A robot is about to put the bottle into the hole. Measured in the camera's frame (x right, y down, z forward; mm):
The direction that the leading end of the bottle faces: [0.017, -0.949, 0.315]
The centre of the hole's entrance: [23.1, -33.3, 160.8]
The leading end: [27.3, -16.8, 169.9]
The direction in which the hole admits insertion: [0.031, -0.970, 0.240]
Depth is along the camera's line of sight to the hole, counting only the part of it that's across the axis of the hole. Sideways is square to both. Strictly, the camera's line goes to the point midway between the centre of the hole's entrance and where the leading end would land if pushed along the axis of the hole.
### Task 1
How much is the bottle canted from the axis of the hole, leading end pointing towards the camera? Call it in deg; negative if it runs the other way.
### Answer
-4
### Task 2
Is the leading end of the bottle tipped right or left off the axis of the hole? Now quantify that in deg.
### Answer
Left, 1 deg
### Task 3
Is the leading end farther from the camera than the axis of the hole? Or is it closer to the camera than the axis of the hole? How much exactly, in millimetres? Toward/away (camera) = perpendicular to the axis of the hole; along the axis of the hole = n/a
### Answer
Farther, 13.3 mm
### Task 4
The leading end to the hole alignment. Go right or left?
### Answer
Left
